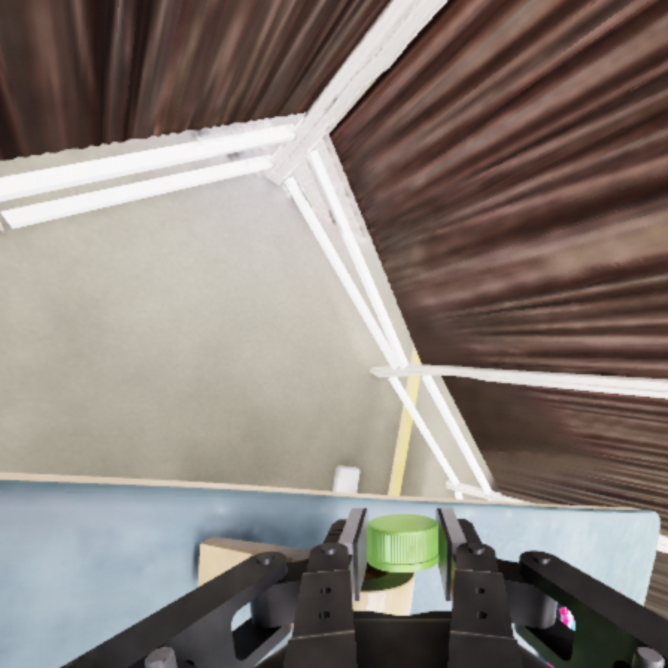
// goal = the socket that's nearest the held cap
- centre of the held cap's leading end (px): [403, 558]
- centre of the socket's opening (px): [355, 564]
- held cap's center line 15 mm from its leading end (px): [402, 523]
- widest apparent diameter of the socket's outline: 74 px
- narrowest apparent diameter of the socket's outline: 28 px
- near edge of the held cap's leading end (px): [404, 572]
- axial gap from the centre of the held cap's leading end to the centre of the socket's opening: 5 mm
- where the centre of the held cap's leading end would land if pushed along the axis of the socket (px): [401, 570]
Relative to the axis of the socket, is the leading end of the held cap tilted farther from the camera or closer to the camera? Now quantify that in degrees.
0°
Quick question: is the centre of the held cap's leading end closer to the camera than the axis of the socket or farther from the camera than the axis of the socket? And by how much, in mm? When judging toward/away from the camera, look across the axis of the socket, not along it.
closer, 1 mm
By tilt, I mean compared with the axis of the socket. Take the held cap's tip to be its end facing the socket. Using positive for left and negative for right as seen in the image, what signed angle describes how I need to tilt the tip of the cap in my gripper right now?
7°
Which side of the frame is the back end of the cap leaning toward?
Left
